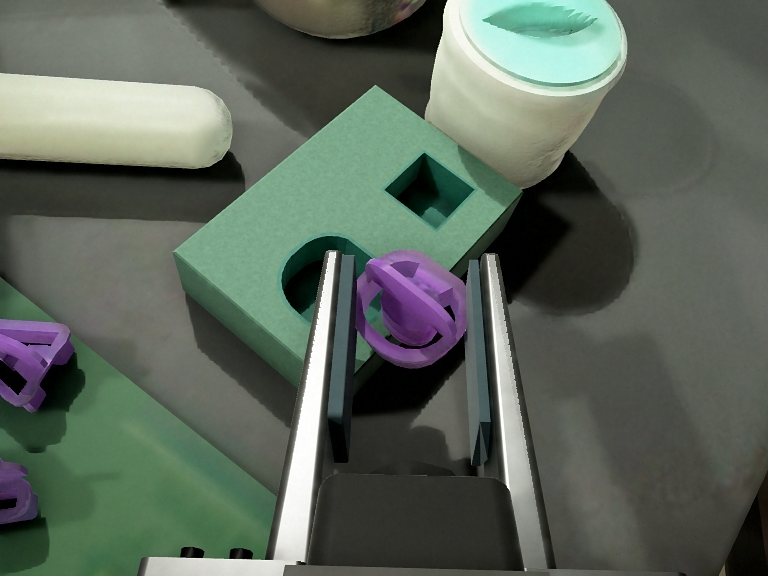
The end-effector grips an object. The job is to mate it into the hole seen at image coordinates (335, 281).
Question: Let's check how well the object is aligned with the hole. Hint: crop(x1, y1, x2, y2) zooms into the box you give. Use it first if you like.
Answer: crop(210, 136, 650, 576)
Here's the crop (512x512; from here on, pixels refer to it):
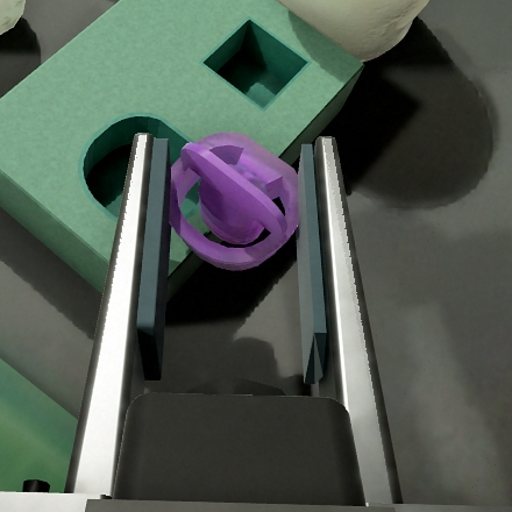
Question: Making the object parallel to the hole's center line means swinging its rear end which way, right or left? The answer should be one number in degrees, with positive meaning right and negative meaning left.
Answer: +8
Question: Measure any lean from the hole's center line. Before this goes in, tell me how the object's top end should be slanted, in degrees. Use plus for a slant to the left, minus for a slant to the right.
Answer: -8°
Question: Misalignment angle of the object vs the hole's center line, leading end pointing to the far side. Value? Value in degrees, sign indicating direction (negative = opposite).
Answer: +6
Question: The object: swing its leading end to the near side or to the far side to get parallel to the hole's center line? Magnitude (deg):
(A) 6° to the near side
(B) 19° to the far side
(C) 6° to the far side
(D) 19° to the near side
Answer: A
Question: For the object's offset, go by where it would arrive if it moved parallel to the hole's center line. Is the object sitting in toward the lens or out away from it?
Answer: in
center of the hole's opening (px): [146, 169]
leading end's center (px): [232, 214]
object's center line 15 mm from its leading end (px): [233, 188]
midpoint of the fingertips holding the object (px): [233, 171]
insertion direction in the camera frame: [-0.13, 0.45, 0.88]
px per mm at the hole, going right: 4.1
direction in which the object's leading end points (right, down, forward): [0.02, 0.40, 0.92]
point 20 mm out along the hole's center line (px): [152, 127]
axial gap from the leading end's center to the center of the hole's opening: 12 mm
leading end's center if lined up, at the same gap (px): [150, 145]
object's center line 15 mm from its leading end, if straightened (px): [244, 184]
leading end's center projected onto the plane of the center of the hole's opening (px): [224, 235]
